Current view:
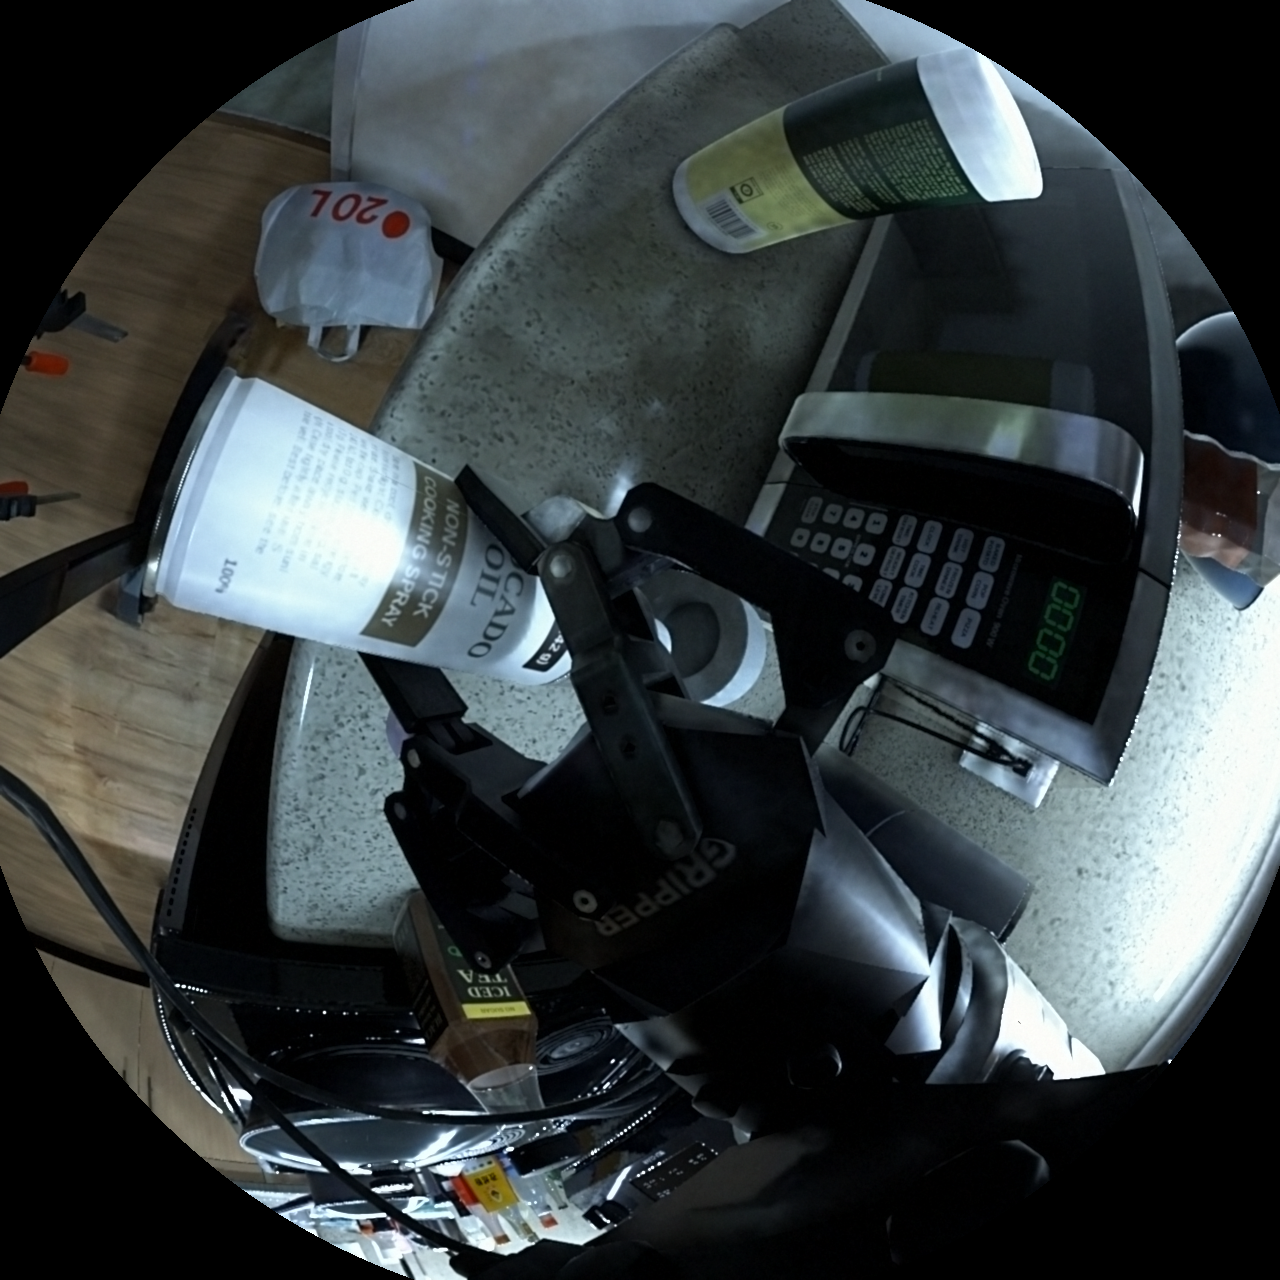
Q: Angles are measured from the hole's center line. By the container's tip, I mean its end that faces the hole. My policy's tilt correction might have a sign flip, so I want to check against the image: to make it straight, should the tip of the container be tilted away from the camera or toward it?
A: The tip should be tilted away from the camera.
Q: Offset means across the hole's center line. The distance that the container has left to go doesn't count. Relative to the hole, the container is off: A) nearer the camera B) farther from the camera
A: B
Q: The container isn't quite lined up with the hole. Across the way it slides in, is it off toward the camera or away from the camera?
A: away
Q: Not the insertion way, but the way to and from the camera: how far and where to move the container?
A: 12 mm closer to the camera
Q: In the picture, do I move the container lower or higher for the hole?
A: Move it higher in the picture.
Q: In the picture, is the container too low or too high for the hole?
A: It's too low in the picture.
